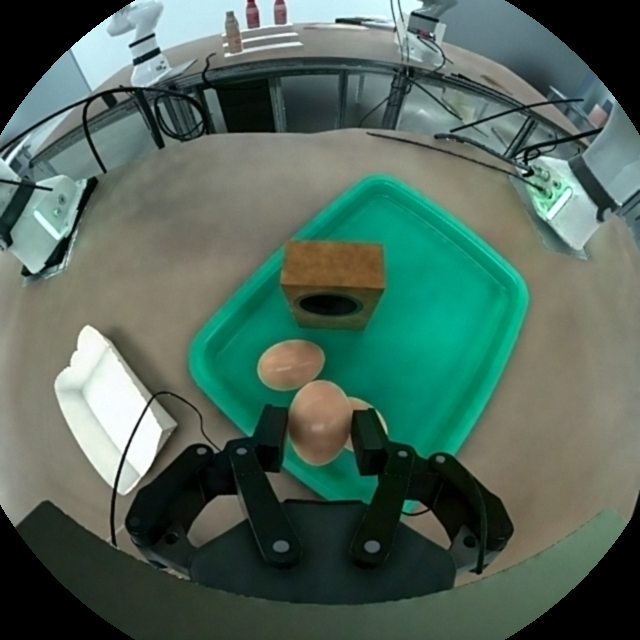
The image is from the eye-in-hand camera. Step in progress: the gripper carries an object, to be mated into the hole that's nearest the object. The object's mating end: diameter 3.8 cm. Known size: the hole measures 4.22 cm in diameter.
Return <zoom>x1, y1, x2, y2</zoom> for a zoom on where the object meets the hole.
<zoom>170, 260, 430, 520</zoom>
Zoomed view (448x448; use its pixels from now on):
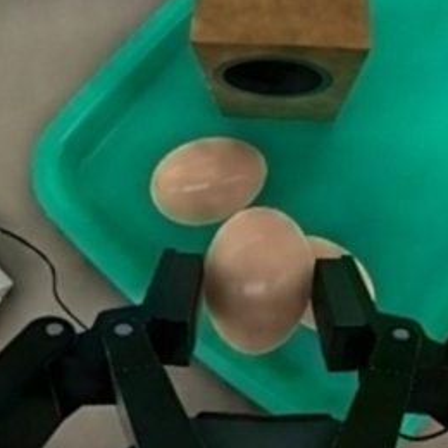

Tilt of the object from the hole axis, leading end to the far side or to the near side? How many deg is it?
near side, 6°

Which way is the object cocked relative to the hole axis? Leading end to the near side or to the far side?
near side

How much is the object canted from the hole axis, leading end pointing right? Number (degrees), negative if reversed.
1

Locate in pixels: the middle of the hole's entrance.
(272, 79)

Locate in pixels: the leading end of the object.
(264, 207)

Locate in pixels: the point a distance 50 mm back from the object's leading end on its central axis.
(253, 329)

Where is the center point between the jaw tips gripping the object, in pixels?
(258, 271)

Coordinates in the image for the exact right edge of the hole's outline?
(322, 82)

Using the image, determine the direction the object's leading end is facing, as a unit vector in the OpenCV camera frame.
[0.08, -0.98, 0.18]

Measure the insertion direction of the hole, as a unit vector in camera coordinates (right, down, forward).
[0.06, -0.95, 0.29]

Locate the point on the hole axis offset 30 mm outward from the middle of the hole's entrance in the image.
(269, 149)

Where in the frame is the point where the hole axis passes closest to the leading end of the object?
(266, 207)

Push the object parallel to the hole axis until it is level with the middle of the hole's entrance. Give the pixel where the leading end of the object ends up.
(271, 77)
